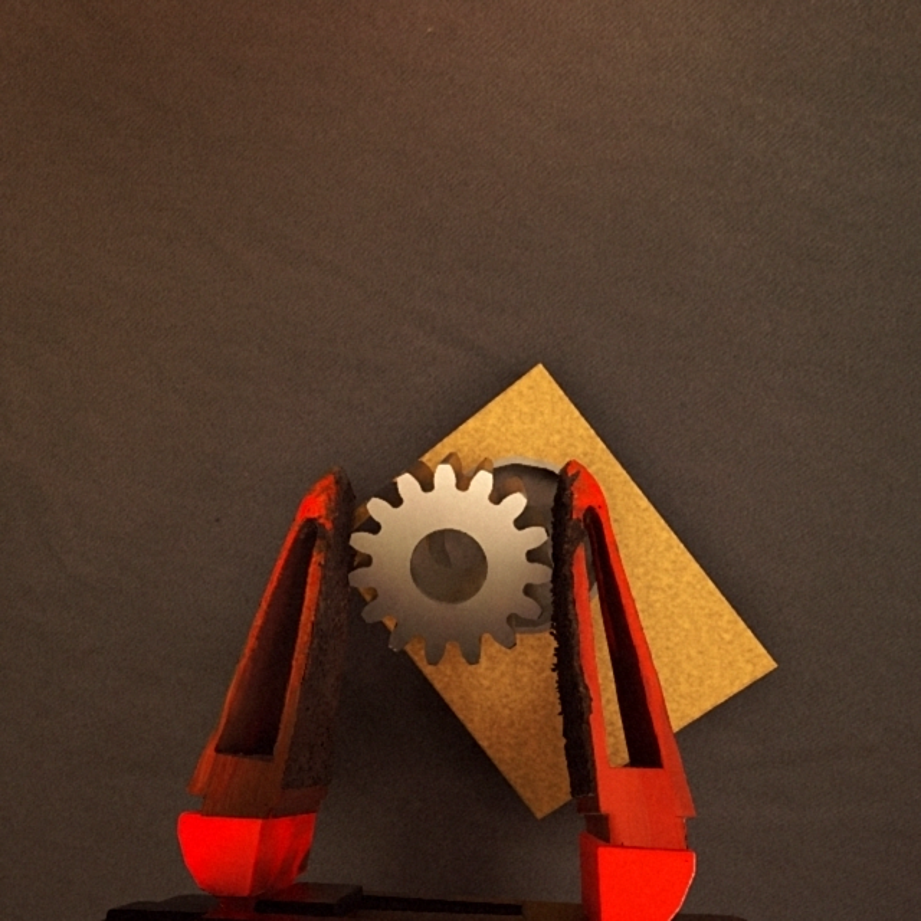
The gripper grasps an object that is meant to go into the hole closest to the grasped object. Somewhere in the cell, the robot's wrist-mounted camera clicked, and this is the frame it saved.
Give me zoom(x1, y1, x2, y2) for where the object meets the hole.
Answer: zoom(260, 270, 780, 790)
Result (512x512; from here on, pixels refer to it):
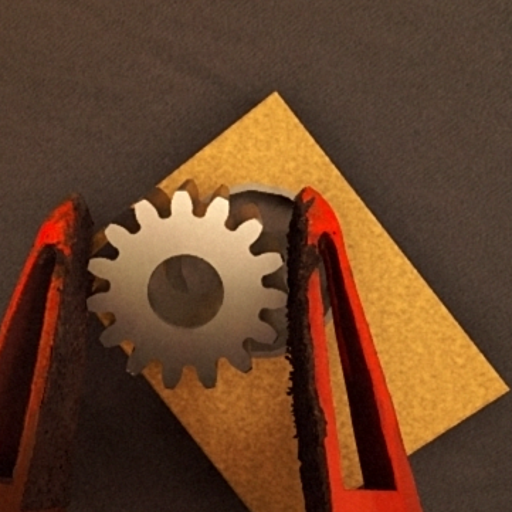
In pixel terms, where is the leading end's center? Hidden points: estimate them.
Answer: (193, 264)
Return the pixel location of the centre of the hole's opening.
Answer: (253, 272)
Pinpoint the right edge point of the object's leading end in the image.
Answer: (279, 265)
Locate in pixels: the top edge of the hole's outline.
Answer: (254, 189)
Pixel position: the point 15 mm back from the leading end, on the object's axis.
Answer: (189, 279)
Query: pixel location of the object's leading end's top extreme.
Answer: (193, 178)
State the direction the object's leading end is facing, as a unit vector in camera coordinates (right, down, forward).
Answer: [0.06, -0.09, 0.99]
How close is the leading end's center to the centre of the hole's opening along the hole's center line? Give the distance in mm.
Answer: Unclear when looking along the axis: about 9 to 26 mm. A side view would settle it.
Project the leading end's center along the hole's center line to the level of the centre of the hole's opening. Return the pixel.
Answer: (198, 255)
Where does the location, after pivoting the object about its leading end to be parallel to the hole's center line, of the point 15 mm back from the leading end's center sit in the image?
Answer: (184, 279)
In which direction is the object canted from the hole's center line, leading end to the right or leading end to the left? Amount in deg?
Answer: left, 4°
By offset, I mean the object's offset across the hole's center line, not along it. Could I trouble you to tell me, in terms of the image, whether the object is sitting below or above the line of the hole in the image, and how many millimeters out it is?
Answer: Above, 4.2 mm
